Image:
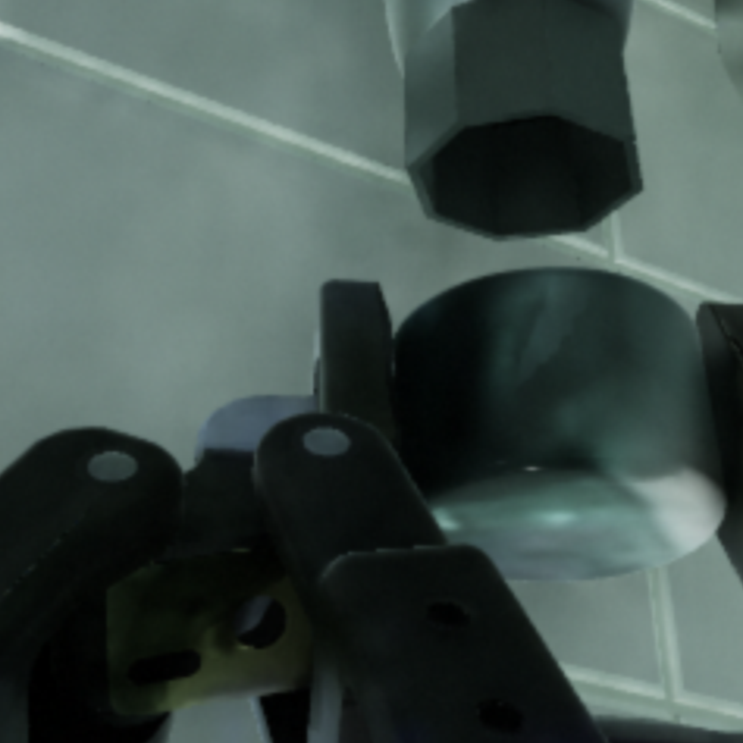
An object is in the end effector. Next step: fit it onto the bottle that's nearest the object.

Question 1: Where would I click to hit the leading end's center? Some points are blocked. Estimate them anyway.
[539, 337]
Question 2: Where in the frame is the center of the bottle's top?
[526, 179]
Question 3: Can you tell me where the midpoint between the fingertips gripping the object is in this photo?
[529, 357]
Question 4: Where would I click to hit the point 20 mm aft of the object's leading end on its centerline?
[555, 501]
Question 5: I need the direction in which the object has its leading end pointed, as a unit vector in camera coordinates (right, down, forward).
[0.05, -0.79, 0.61]
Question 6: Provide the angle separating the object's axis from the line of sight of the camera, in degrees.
62.4 degrees
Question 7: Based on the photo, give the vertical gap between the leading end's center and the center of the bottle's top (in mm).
25 mm
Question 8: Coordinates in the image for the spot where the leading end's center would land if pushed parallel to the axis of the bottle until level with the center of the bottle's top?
[525, 168]
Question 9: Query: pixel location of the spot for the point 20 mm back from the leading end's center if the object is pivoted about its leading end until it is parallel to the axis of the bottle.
[554, 501]
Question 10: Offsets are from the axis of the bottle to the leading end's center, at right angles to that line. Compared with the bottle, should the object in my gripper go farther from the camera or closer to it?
It should go farther from the camera.
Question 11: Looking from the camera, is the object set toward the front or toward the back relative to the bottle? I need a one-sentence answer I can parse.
It is set toward the front.
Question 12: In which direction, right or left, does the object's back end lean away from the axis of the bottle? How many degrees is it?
Right, 0.5 degrees
